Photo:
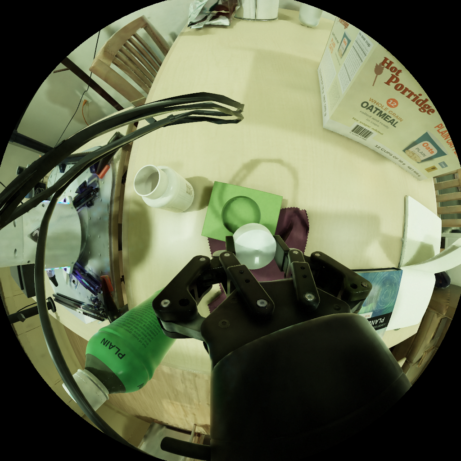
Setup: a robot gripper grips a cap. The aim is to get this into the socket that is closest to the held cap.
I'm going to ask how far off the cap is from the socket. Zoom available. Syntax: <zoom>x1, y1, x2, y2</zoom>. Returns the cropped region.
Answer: <zoom>170, 160, 310, 300</zoom>
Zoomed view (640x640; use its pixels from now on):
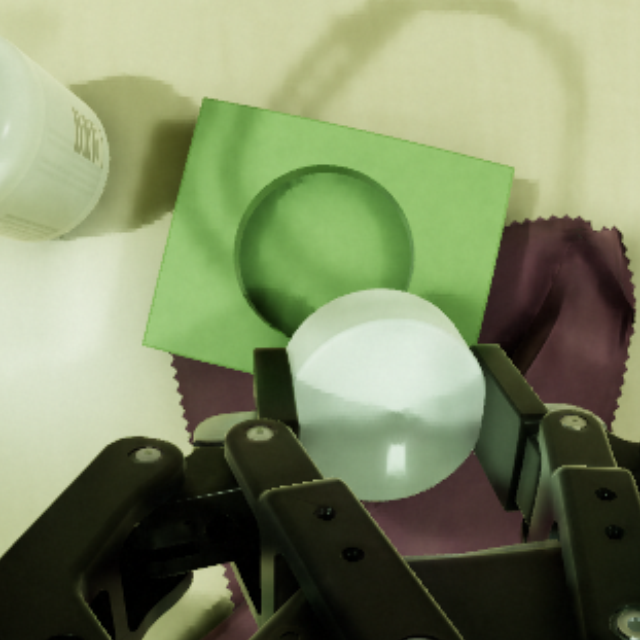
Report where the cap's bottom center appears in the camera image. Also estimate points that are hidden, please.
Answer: (374, 379)
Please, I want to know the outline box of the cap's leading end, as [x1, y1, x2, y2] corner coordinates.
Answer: [279, 288, 466, 460]
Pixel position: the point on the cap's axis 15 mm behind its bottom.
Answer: (385, 409)
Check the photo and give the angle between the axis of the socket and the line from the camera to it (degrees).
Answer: 5°
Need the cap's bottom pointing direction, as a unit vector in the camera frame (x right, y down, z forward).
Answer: [-0.04, -0.37, 0.93]
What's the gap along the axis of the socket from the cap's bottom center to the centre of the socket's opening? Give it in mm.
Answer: Unclear from nearly end-on: probably 13 to 34 mm. A look from the side would help.
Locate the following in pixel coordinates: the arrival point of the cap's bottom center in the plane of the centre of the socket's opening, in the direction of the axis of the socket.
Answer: (370, 372)
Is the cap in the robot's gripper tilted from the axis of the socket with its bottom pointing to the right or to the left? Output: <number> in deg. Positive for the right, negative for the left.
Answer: -7
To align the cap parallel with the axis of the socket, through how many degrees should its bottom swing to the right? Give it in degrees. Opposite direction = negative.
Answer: +7
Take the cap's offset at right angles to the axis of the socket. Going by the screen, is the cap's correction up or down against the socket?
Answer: The correction is up on the screen.
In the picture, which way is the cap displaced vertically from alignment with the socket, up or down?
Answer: Down
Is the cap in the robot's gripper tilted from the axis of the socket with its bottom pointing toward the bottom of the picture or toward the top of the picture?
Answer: up
